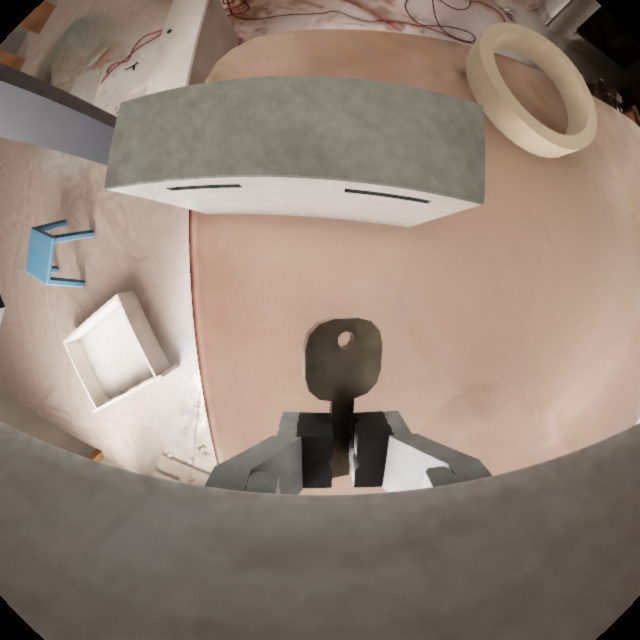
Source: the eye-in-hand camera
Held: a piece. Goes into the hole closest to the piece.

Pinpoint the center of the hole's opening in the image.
(388,195)
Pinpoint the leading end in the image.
(344,317)
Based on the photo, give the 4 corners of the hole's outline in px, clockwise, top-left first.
(344,188), (432,201), (428,203), (344,192)
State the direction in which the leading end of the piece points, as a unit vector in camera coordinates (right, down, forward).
[0.01, -0.98, -0.18]
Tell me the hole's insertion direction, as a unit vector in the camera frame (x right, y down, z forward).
[0.09, -0.97, -0.23]
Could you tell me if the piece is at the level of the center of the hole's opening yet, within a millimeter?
No
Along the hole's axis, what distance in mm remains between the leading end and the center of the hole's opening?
34.8 mm
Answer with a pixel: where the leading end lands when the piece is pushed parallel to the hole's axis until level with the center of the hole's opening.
(356,190)
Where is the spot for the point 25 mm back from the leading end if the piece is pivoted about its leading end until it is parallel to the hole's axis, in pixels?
(335,398)
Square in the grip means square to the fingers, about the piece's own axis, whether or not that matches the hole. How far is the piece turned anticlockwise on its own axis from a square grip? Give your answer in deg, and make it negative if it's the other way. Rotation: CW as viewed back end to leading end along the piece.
-17
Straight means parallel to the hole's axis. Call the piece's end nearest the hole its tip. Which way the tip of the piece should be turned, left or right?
It should be turned to the right.
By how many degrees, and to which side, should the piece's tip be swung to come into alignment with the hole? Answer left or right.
5 degrees, right
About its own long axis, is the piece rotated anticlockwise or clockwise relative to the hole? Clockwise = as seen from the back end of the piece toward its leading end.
Clockwise
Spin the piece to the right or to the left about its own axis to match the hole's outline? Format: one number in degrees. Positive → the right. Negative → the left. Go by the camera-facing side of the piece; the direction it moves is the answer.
-20
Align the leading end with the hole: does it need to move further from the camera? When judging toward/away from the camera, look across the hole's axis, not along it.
Yes
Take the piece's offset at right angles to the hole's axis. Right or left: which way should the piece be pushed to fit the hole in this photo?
It should be pushed to the right.
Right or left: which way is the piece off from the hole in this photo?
It's off to the left.
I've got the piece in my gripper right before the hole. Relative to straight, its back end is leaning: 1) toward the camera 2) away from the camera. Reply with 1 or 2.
1
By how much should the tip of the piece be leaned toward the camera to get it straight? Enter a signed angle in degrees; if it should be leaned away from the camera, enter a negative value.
2°
